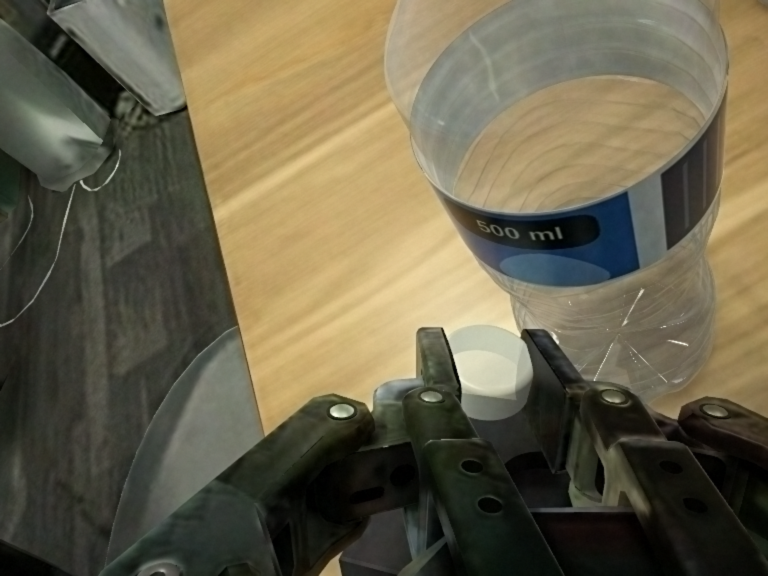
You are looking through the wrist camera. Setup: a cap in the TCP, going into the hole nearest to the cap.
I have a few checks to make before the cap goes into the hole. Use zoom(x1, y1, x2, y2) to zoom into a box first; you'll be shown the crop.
zoom(340, 286, 630, 576)
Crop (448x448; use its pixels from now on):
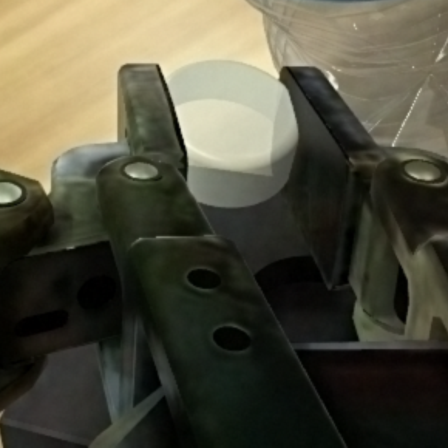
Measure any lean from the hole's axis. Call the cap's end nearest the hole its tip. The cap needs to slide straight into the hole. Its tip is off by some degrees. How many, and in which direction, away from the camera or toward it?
12 degrees, away from the camera.
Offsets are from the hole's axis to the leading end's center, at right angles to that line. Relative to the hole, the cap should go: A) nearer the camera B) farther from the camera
A
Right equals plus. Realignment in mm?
16.0 mm
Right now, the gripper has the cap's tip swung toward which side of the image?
Left
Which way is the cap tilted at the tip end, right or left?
Left
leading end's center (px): (220, 150)
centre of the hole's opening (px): (314, 303)
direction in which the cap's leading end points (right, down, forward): [-0.02, 0.77, 0.64]
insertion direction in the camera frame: [0.12, 0.89, 0.44]
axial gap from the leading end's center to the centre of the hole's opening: 33.9 mm
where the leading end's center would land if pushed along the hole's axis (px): (228, 294)
